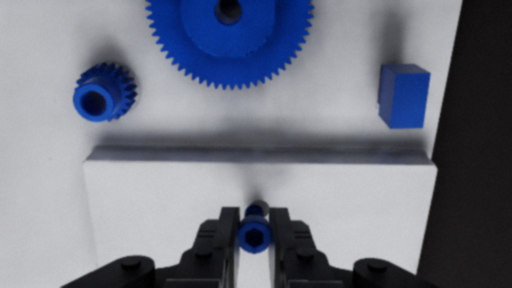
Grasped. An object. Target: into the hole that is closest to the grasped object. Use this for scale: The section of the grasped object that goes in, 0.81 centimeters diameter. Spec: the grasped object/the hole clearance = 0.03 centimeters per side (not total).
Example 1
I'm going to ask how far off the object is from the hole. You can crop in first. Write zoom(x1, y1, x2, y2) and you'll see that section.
zoom(190, 170, 290, 270)
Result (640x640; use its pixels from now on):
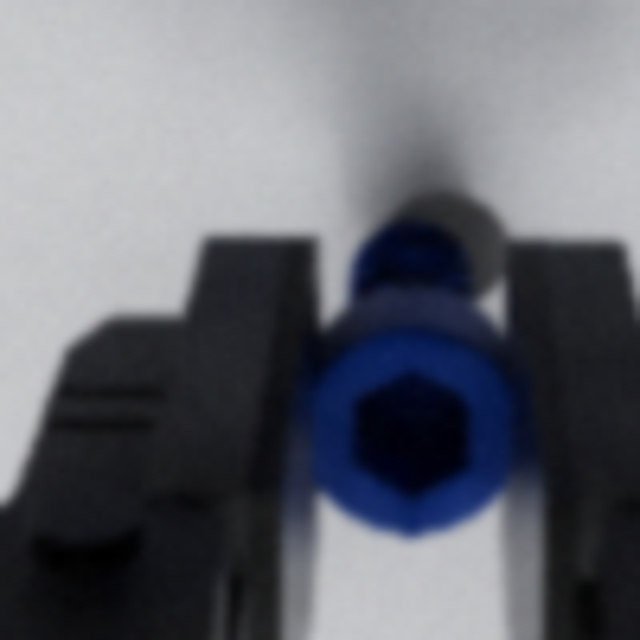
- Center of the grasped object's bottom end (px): [409, 275]
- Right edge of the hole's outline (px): [510, 251]
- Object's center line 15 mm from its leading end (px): [411, 353]
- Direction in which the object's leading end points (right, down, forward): [-0.01, -0.16, 0.99]
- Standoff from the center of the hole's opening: 3.1 mm
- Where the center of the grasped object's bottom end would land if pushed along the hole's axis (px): [410, 252]
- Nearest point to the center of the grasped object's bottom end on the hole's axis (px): [444, 275]
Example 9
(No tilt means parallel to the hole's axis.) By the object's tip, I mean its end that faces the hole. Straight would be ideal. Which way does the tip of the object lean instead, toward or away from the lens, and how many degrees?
Away from the lens, 14°
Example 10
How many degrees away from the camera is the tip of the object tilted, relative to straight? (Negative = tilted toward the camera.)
14°
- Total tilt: 14 degrees
